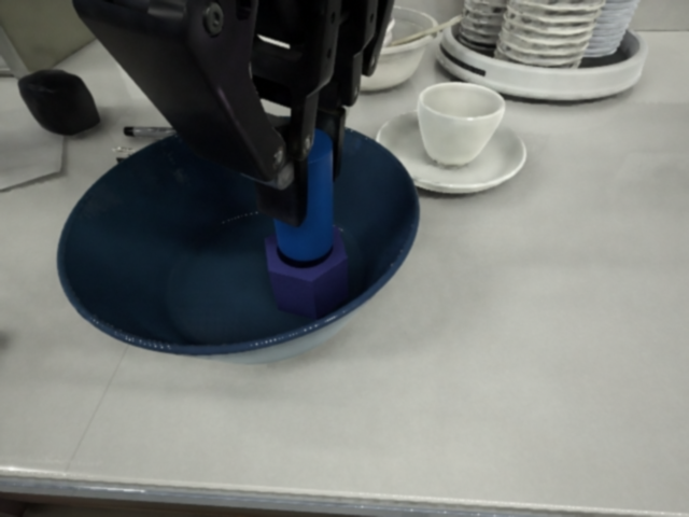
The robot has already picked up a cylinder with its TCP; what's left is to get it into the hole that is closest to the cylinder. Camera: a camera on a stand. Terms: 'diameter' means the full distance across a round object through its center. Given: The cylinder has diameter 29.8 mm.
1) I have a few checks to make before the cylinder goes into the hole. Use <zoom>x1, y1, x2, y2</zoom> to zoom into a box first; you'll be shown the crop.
<zoom>230, 180, 340, 290</zoom>
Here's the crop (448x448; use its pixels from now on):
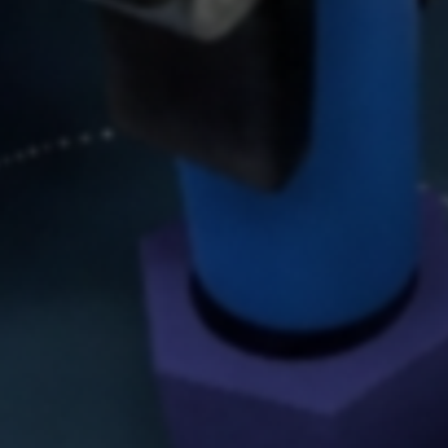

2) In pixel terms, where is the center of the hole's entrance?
(304, 274)

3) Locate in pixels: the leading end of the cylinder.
(307, 248)

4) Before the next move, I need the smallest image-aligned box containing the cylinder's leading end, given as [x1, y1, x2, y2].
[194, 171, 419, 332]

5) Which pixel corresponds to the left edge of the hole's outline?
(189, 289)

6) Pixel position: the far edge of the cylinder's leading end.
(296, 171)

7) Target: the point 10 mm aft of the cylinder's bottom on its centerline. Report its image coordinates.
(302, 194)

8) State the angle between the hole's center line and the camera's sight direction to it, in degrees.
45

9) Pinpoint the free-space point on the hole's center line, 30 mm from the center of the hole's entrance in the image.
(279, 98)

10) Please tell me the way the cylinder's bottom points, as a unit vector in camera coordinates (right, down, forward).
[-0.02, 0.66, 0.75]

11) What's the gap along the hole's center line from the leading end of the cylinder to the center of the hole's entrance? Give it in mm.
2.4 mm

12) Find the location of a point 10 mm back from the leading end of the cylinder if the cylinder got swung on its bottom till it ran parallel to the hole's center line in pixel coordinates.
(300, 192)

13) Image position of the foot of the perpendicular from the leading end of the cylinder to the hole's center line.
(302, 261)

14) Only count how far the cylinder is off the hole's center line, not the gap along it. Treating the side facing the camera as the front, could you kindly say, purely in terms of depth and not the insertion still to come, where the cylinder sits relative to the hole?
Behind it

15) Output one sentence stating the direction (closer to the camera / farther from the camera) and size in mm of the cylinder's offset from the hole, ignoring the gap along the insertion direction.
The cylinder is 2.4 mm farther from the camera.

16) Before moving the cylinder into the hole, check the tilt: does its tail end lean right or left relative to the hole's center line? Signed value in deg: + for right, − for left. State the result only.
2

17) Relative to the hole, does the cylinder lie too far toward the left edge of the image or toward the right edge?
It lies too far toward the right edge.

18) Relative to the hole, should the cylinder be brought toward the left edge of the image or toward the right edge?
It should be brought toward the left edge.
